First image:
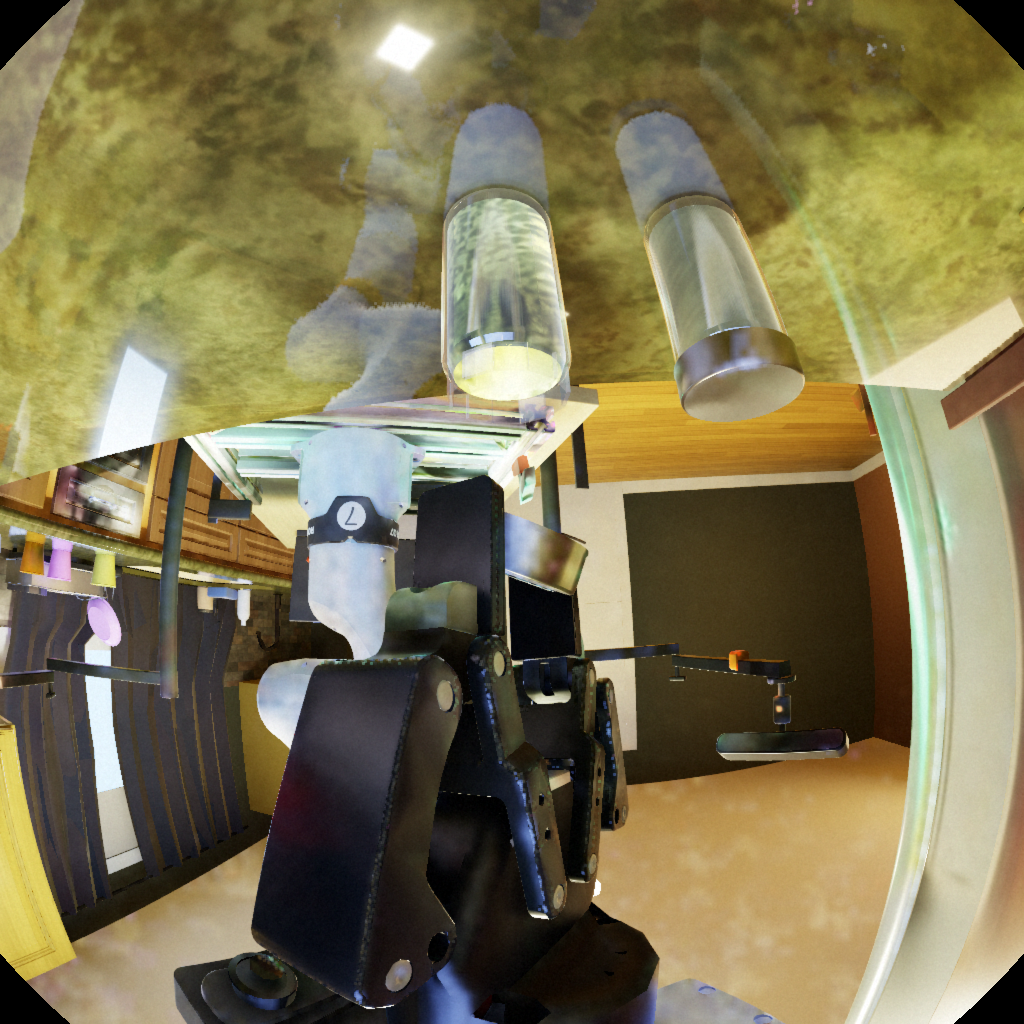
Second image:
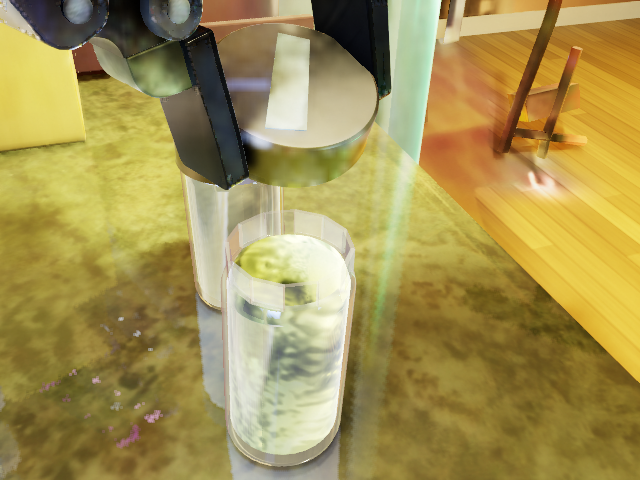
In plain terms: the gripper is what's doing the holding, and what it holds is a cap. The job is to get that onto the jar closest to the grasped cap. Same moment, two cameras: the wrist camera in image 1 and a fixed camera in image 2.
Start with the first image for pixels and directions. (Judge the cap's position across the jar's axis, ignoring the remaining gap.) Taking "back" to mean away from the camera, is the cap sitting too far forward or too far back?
too far forward
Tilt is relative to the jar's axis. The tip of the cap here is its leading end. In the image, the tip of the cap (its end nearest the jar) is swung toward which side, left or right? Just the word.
right
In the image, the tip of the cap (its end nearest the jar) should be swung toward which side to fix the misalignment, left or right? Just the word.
left
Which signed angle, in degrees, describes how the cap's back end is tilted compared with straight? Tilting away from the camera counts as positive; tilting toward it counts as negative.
+4°
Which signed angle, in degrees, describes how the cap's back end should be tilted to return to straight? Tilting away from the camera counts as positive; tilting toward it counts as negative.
-4°
